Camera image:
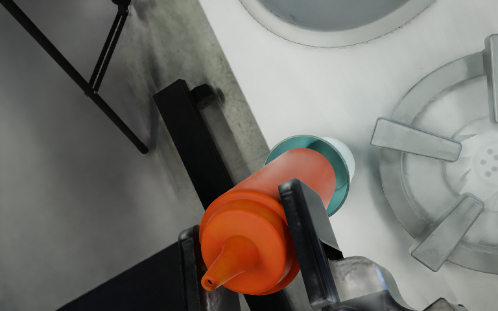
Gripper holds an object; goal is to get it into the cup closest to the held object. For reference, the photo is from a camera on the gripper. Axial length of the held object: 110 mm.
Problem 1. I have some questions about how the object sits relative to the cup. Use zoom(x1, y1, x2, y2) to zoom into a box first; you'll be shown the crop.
zoom(130, 61, 380, 311)
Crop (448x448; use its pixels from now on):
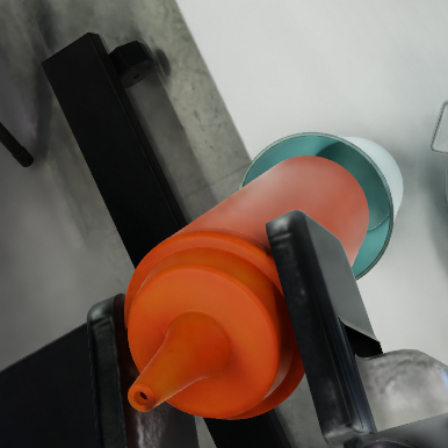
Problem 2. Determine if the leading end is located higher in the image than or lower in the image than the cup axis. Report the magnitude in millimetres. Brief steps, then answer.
Leading end at (309, 212), cup at (311, 212)
Gap along the axis ≈ 3.1 mm
Pushed straight in, it lands at (312, 211)
Its miss has a component of 1.2 px up in the image
Scale that way ≈ 3.36 px/mm
Offset = 1.2 / 3.36 = 0.4 mm
=> higher, 0.4 mm
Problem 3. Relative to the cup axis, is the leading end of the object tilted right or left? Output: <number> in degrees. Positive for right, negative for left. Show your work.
Leading end at (309, 212)
50 mm back along its center line: (264, 266)
If it were straight, that would be at (257, 245)
The difference has a component of 6.3 px right
At about 4.32 px/mm, that's 6.3 / 4.32 = 1.5 mm
Its tail end leans asin(1.5 / 50) = 2° that way, so its leading end points left
=> -2
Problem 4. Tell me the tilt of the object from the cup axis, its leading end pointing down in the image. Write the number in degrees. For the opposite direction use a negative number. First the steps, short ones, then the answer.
Leading end at (309, 212)
50 mm back along its center line: (264, 266)
If it were straight, that would be at (257, 245)
The difference has a component of 20.5 px down in the image
At about 4.43 px/mm, that's 20.5 / 4.43 = 4.6 mm
Its tail end leans asin(4.6 / 50) = 5° that way, so its leading end points up in the image
=> -5
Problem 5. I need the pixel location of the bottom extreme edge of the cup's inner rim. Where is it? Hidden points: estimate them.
(310, 287)
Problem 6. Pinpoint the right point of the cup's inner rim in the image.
(390, 216)
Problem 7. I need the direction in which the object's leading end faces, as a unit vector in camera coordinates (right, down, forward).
[0.33, -0.18, 0.93]
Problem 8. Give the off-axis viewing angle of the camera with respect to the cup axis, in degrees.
16°
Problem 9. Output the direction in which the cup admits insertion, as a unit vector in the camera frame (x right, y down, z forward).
[0.36, -0.09, 0.93]
